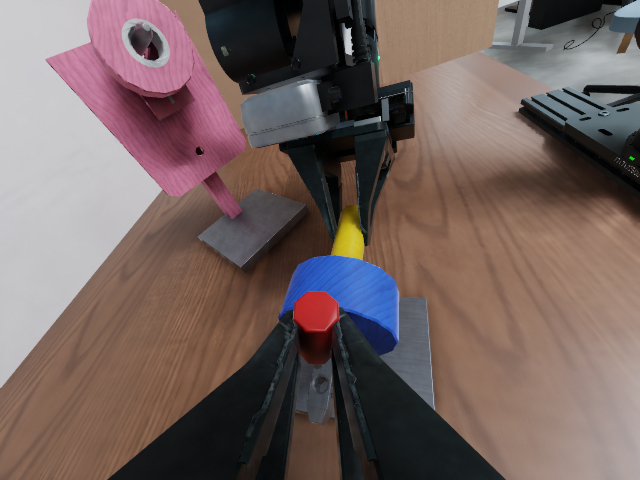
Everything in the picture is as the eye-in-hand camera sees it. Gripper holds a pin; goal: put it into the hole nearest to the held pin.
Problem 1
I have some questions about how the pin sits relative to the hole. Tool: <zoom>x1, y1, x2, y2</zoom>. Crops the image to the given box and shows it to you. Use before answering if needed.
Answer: <zoom>270, 320, 370, 420</zoom>
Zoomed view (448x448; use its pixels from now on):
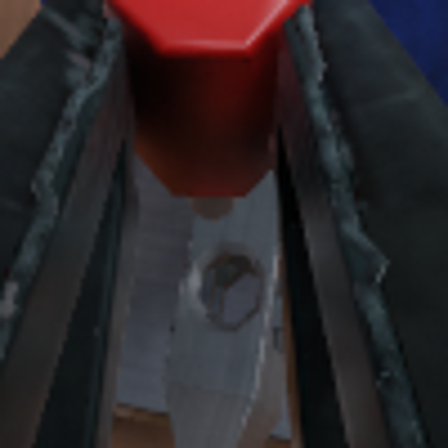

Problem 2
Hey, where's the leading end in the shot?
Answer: (213, 209)

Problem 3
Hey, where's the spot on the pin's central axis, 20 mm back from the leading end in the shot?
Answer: (211, 142)

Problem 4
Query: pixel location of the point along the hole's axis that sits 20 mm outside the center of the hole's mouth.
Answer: (168, 230)

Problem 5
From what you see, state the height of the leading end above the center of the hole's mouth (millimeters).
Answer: 10.5

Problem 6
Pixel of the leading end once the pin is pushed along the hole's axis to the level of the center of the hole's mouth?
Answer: (240, 239)

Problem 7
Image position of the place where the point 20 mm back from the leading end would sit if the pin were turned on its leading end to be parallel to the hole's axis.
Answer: (151, 143)

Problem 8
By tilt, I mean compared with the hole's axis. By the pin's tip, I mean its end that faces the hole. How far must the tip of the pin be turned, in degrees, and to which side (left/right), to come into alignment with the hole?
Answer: 17 degrees, right

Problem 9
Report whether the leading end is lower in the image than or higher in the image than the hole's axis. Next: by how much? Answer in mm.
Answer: 4.6 mm higher

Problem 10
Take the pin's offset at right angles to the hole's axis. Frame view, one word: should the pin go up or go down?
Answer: down
